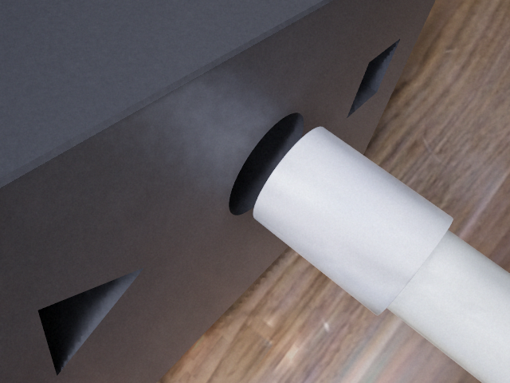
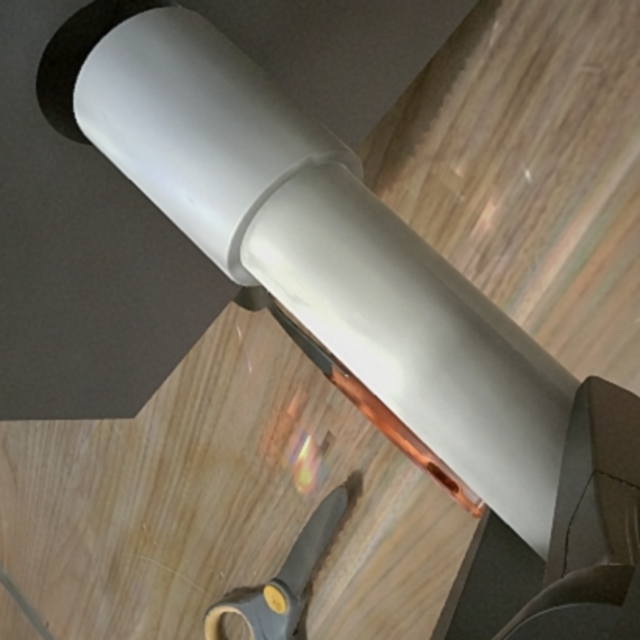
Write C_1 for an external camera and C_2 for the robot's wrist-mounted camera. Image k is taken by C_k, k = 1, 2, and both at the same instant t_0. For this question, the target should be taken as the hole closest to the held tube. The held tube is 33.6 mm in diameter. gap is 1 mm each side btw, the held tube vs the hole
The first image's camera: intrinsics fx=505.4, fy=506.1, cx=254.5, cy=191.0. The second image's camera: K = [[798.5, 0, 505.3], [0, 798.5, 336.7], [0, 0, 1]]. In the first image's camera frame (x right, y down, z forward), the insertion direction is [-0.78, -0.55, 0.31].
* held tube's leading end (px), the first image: (289, 173)
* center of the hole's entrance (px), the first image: (268, 165)
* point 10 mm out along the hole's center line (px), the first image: (295, 183)
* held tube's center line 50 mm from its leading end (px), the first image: (433, 281)
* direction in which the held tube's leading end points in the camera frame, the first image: [-0.76, -0.59, 0.26]
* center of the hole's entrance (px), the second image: (124, 72)
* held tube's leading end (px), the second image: (151, 81)
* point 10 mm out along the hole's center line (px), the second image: (153, 101)
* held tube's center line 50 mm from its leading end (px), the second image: (320, 240)
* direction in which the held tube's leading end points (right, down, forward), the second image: [-0.72, -0.66, 0.18]
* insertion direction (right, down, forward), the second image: [-0.71, -0.66, 0.25]
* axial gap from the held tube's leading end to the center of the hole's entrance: 6.2 mm
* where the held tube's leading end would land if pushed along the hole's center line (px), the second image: (133, 64)
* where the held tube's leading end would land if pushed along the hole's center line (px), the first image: (272, 162)

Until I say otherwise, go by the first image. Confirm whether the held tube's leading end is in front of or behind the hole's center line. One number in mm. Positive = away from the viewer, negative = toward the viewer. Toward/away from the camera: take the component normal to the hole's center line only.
+2.0

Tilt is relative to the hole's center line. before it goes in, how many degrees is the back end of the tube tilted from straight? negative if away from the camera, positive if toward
-2.5°

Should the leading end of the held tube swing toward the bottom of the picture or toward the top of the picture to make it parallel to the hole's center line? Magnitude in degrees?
down, 2.5°

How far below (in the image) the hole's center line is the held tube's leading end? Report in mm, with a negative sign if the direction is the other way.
-1.5

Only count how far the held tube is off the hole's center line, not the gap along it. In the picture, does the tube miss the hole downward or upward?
It misses upward in the picture.

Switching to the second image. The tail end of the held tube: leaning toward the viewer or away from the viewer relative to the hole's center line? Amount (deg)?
away, 3.5°

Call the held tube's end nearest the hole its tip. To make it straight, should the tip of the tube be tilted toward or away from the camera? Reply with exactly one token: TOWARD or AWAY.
AWAY
